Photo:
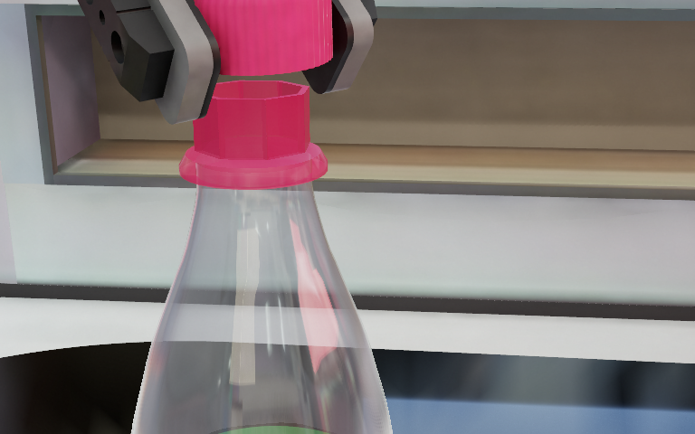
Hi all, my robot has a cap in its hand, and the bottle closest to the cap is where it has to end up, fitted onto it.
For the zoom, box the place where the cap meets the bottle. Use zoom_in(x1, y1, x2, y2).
zoom_in(200, 0, 430, 230)
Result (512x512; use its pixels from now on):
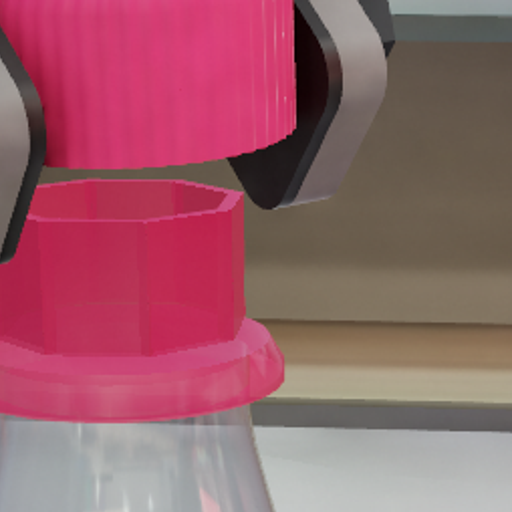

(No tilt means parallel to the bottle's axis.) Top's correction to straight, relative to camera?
5.1° away from the camera.

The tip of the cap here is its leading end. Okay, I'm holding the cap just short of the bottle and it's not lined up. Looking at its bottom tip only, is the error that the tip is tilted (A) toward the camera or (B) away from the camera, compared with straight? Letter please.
B

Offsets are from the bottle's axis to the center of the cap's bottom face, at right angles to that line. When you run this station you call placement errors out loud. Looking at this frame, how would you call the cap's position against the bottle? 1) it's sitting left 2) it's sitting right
2

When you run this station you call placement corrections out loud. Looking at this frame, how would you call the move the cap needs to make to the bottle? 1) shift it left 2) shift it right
1

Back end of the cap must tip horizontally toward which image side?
Right
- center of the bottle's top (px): [114, 199]
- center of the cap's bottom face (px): [133, 128]
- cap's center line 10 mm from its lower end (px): [126, 20]
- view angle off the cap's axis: 77.2°
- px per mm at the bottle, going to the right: 10.7
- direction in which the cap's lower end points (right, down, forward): [0.02, 0.92, 0.40]
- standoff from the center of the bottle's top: 6.6 mm
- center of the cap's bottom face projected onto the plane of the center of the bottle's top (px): [135, 198]
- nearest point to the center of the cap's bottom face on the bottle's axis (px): [112, 129]
